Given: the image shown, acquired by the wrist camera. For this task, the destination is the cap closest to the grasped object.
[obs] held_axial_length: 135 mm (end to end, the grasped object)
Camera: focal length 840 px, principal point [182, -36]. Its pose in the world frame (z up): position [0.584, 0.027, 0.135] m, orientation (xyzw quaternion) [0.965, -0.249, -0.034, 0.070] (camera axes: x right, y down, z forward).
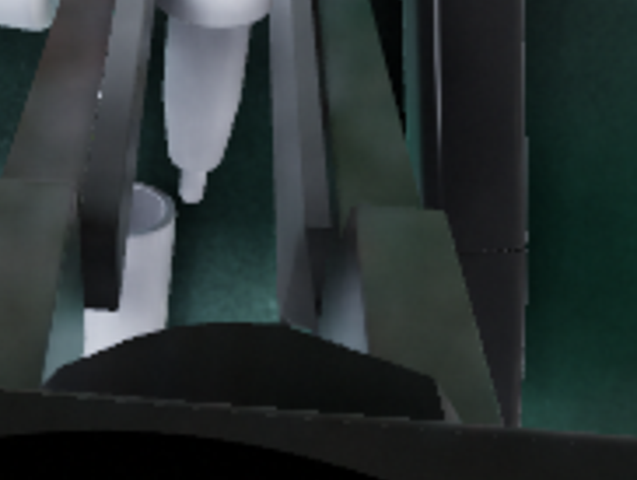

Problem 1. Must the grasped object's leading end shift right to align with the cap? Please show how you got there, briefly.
Leading end at [190, 200], cap at [128, 207]
Gap along the axis ≈ 8.4 mm
Pushed straight in, it lands at [186, 251]
Its miss has a component of 61.3 px right
Scale that way ≈ 6.75 px/mm
Offset = 61.3 / 6.75 = 9.1 mm
Final answer: no

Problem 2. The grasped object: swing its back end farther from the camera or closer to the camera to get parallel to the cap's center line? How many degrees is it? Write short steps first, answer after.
If it were straight, the grasped object would be seen about 57° from end-on
It's seen about 48° from end-on
Its back end leans 57 - 48 = 9° closer to the camera, so its leading end points farther from the camera
Final answer: 9 deg farther

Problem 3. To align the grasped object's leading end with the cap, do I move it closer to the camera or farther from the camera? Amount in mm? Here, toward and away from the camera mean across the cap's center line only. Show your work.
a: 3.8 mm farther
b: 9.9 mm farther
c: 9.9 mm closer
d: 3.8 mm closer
Leading end at [190, 200], cap at [128, 207]
Gap along the axis ≈ 8.4 mm
Pushed straight in, it lands at [186, 251]
Its miss has a component of 40.3 px closer to the camera
Scale that way ≈ 4.06 px/mm
Offset = 40.3 / 4.06 = 9.9 mm
Final answer: b

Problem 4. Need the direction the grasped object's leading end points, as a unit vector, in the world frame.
[-0.53, -0.79, -0.30]

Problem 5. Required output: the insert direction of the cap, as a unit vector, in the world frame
[-0.54, -0.83, -0.15]

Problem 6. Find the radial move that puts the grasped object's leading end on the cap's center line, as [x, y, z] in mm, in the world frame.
[-7.0, 6.3, -9.5]
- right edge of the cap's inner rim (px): [164, 209]
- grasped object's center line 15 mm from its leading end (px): [199, 113]
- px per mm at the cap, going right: 6.5
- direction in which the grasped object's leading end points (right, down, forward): [-0.07, 0.89, 0.45]
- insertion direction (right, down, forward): [-0.07, 0.95, 0.30]
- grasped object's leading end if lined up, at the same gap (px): [130, 159]
